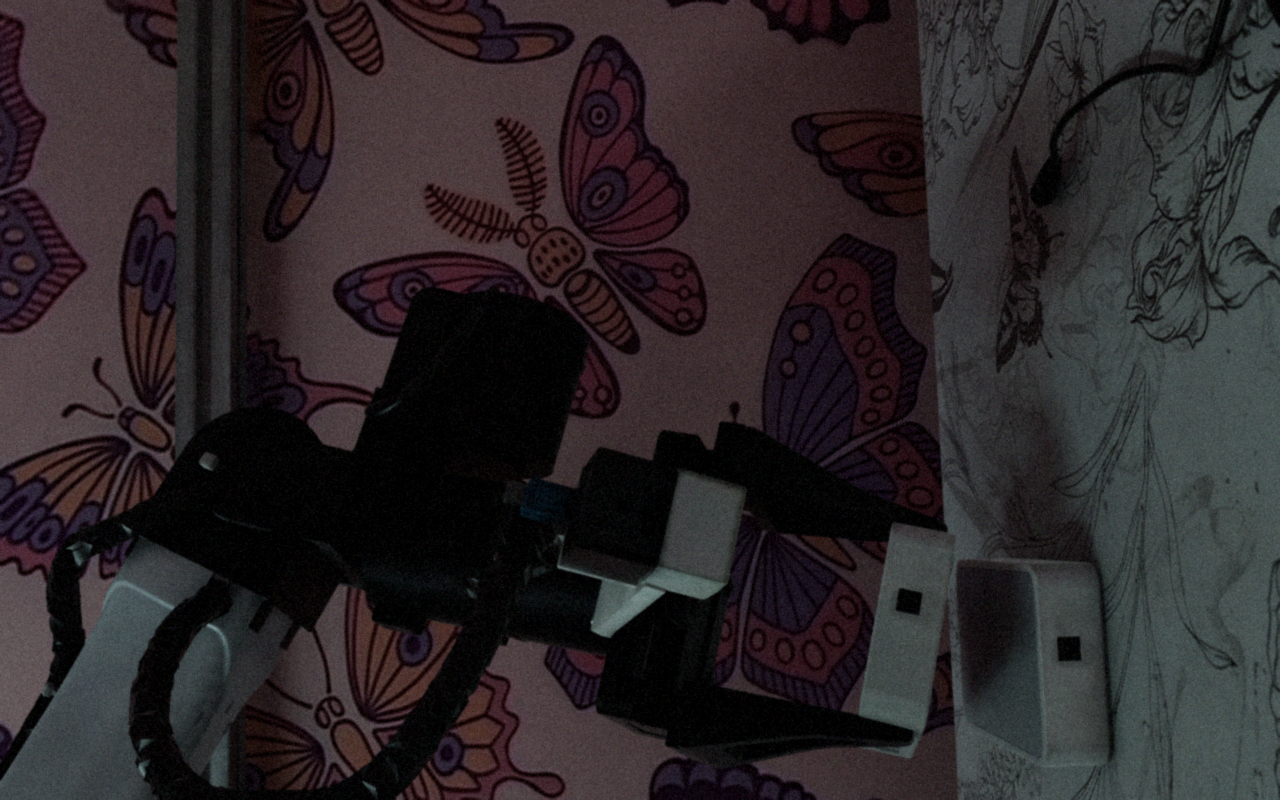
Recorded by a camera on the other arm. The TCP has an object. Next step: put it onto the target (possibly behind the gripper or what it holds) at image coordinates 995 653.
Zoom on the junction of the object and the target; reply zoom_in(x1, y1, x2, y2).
zoom_in(850, 430, 1220, 800)
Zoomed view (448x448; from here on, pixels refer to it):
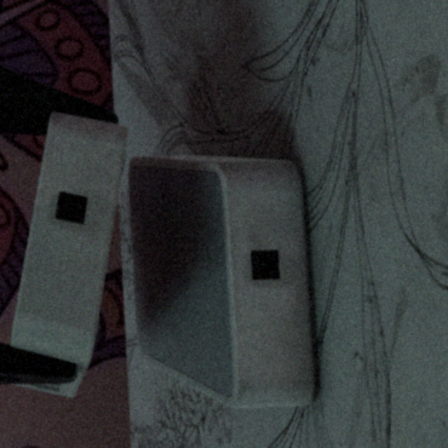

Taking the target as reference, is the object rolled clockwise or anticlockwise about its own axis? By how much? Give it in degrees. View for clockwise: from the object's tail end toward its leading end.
15° anticlockwise

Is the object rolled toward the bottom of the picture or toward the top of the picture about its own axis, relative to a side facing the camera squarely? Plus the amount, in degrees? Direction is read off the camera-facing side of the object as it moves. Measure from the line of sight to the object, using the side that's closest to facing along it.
11° up

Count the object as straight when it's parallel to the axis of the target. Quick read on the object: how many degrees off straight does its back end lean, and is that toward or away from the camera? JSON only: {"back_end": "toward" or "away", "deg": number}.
{"back_end": "away", "deg": 12}

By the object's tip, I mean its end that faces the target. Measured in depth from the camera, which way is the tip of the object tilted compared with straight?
Toward the camera

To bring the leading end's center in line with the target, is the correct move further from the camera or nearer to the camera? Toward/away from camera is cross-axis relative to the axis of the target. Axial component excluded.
Further

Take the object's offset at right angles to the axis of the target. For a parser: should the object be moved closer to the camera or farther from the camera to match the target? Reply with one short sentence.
It should be moved farther from the camera.

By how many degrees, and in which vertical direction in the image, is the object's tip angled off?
14° down

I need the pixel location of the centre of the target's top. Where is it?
[175, 270]

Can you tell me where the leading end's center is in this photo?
[102, 271]

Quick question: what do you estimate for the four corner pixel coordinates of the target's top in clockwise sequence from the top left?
[126, 154], [223, 161], [238, 415], [136, 358]

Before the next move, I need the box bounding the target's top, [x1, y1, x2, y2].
[126, 154, 238, 415]

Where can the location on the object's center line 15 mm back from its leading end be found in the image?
[52, 260]

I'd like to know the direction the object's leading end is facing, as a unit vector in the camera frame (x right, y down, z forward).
[0.96, 0.17, -0.22]

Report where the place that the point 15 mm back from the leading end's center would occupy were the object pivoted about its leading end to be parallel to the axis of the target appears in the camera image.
[52, 272]

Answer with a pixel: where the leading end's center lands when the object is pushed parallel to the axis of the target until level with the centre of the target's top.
[180, 269]
